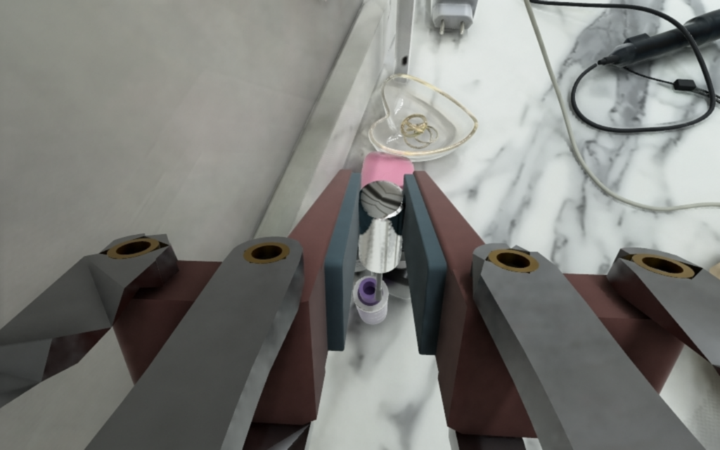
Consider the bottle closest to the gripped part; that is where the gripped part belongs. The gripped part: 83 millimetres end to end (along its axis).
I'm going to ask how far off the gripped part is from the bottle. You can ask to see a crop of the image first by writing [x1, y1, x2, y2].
[320, 240, 420, 340]
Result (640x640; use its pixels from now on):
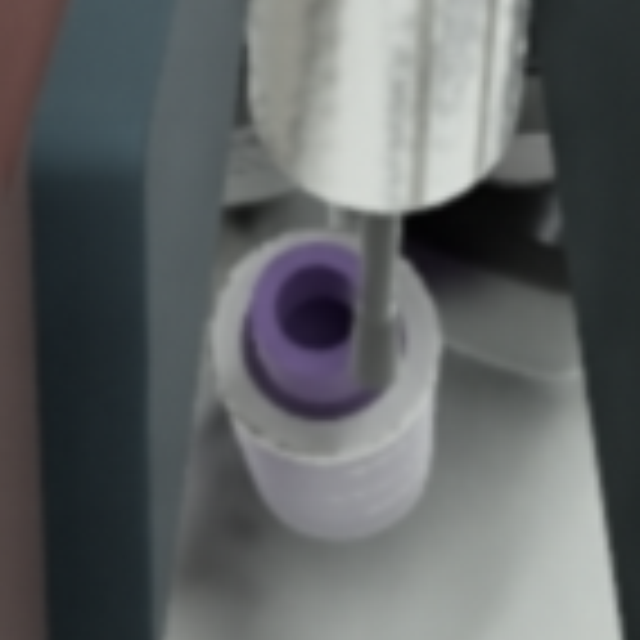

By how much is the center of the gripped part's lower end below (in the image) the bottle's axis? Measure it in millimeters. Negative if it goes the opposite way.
+5.4

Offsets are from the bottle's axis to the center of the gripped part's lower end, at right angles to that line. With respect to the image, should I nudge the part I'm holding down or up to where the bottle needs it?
up

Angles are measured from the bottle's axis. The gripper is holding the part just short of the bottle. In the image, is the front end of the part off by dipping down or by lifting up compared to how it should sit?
down

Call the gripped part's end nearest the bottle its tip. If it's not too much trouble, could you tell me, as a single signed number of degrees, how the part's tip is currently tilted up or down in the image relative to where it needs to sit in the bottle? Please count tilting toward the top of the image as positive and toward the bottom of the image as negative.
-8°

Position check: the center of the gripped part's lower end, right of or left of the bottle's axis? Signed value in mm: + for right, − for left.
+4.5

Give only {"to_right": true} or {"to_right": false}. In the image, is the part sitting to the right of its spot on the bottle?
{"to_right": true}
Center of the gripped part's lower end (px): (374, 367)
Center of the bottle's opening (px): (317, 307)
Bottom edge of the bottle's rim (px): (318, 351)
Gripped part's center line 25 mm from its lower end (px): (379, 241)
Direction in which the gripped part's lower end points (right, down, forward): [0.04, 0.54, 0.84]
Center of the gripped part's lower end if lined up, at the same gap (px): (317, 302)
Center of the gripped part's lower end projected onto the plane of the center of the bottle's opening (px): (375, 372)
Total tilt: 8 degrees
